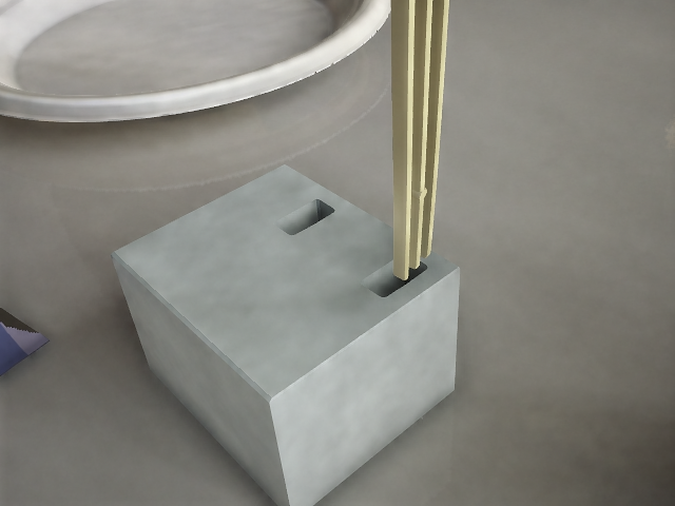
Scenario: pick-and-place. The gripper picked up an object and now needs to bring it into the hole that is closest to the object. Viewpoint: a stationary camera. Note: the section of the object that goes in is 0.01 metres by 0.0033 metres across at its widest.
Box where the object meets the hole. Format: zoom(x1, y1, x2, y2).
zoom(240, 100, 520, 380)
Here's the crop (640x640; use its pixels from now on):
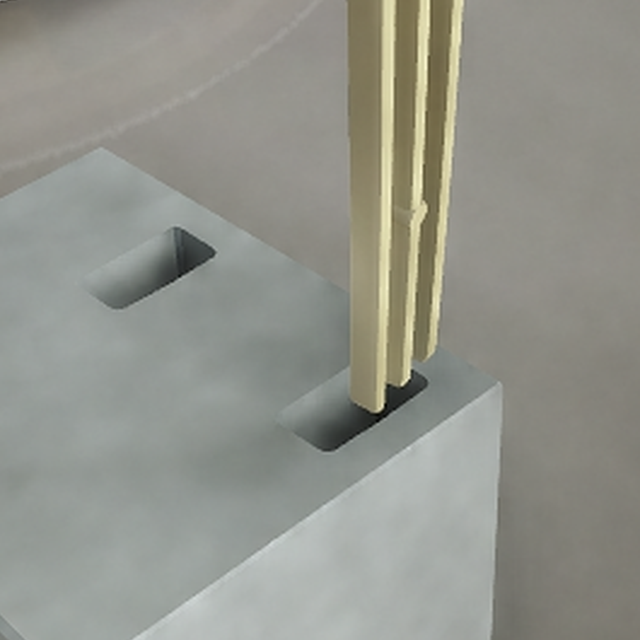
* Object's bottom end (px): (393, 377)
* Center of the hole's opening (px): (353, 400)
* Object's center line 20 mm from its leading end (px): (400, 228)
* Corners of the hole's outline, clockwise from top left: (270, 417), (377, 347), (435, 382), (327, 456)
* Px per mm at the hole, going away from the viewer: 6.9
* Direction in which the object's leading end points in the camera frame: [0.05, 0.61, 0.79]
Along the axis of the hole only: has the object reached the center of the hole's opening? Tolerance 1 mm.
No
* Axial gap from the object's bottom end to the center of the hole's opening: 7.6 mm
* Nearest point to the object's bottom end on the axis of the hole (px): (352, 338)
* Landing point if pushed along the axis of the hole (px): (393, 439)
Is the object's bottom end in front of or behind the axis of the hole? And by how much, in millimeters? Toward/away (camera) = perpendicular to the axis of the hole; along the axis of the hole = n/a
5.7 mm in front
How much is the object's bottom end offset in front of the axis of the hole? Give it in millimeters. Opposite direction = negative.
5.7
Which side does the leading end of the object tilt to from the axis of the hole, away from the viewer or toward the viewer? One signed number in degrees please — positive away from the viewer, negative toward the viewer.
13
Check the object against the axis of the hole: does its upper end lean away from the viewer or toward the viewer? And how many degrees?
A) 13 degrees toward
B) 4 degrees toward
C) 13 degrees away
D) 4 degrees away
A
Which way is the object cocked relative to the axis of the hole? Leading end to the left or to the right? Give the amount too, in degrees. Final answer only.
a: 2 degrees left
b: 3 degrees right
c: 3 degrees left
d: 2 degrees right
a
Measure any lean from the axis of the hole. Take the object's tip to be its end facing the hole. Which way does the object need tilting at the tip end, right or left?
Right
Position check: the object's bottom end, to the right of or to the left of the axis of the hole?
Right
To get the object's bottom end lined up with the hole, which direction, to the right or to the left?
Left
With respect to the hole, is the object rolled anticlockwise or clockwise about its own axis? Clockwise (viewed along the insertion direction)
Anticlockwise
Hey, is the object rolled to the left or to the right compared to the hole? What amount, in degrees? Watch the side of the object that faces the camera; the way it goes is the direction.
8 degrees right
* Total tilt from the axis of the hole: 13 degrees
